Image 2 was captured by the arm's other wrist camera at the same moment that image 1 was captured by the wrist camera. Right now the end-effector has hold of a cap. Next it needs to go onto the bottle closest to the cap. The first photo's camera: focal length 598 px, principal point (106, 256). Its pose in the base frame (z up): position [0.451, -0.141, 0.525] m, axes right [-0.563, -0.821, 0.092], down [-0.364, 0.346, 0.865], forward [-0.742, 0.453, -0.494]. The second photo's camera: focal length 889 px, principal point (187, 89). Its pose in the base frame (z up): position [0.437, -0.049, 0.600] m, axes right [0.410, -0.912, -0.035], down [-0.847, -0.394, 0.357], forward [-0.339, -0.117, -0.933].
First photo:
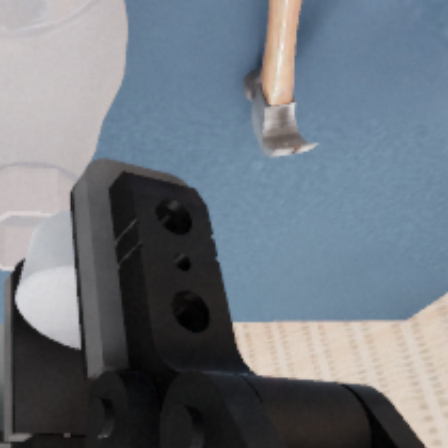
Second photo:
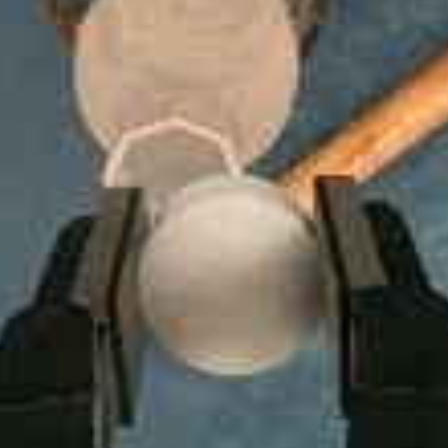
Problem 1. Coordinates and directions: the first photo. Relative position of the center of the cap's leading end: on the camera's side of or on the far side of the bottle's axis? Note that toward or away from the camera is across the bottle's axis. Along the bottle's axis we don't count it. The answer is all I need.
camera's side

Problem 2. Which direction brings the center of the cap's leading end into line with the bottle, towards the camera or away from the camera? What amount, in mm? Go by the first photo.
3.3 mm away

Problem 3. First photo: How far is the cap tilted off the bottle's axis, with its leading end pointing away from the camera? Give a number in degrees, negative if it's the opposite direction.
6

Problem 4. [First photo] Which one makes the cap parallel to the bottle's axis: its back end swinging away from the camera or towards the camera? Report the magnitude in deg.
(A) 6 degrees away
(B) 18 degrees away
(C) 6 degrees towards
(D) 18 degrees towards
A

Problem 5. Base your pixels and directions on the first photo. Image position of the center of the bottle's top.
(29, 243)

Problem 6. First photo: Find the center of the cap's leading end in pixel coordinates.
(105, 257)

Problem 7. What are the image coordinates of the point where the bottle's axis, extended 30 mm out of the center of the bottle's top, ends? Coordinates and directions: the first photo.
(33, 383)

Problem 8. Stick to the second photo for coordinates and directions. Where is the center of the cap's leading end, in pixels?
(232, 259)

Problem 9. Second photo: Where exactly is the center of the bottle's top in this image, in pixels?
(173, 182)

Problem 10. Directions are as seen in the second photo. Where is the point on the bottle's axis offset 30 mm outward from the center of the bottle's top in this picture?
(163, 276)

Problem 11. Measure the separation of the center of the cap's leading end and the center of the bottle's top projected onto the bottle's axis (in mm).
6.4

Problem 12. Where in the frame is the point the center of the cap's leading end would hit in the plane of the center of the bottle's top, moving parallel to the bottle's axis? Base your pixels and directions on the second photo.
(232, 240)

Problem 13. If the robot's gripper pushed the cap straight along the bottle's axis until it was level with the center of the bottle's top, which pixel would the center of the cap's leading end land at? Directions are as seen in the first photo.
(102, 230)

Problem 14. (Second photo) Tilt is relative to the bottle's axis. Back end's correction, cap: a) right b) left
a

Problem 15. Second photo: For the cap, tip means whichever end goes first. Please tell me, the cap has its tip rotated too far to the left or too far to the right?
Too far to the right.

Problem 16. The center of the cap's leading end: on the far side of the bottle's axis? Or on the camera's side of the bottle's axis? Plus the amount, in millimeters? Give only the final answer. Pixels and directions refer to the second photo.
11.3 mm to the far side

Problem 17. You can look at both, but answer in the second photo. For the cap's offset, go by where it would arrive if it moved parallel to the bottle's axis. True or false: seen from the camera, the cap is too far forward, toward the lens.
False
